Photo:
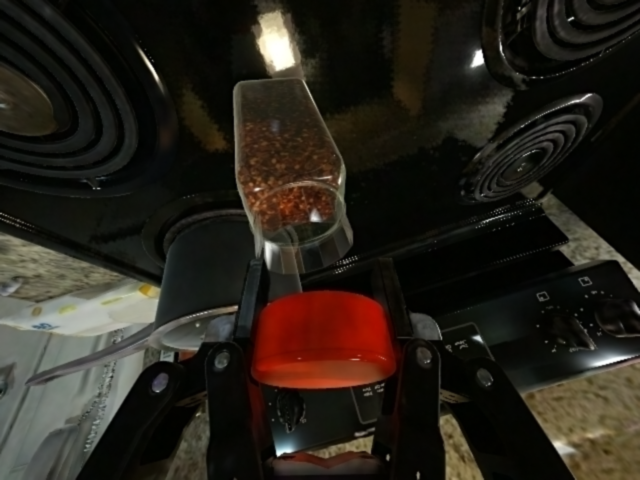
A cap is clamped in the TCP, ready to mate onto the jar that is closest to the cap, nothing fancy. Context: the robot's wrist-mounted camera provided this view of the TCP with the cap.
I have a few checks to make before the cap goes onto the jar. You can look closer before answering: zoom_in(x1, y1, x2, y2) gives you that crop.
zoom_in(150, 160, 410, 420)
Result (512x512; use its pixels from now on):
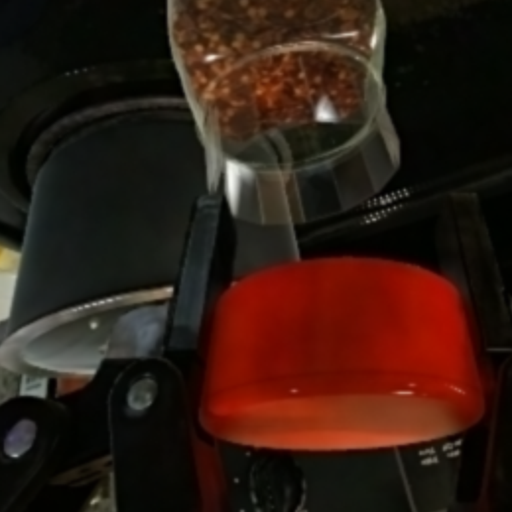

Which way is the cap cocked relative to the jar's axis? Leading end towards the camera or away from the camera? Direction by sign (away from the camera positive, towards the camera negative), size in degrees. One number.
10

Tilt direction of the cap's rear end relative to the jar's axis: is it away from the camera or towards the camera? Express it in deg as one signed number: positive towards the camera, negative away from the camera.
10

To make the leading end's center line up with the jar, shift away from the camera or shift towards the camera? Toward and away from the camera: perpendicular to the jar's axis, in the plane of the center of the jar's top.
Towards

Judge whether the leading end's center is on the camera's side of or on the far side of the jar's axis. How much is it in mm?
8 mm to the far side

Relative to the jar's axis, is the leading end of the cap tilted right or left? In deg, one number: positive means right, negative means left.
11

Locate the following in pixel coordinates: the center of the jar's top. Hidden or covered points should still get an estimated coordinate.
[309, 180]

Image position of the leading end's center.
[338, 316]

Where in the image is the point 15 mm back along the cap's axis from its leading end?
[341, 388]

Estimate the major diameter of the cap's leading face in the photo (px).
245

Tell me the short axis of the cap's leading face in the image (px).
99

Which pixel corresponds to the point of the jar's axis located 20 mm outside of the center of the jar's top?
[326, 251]

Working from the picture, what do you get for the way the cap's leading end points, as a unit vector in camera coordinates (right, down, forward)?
[-0.03, -0.74, 0.67]

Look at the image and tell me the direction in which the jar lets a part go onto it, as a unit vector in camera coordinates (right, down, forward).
[-0.23, -0.81, 0.54]

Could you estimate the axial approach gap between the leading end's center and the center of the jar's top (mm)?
33

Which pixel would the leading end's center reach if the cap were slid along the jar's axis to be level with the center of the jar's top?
[310, 195]

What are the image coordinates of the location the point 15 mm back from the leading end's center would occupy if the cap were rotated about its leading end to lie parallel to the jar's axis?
[355, 387]
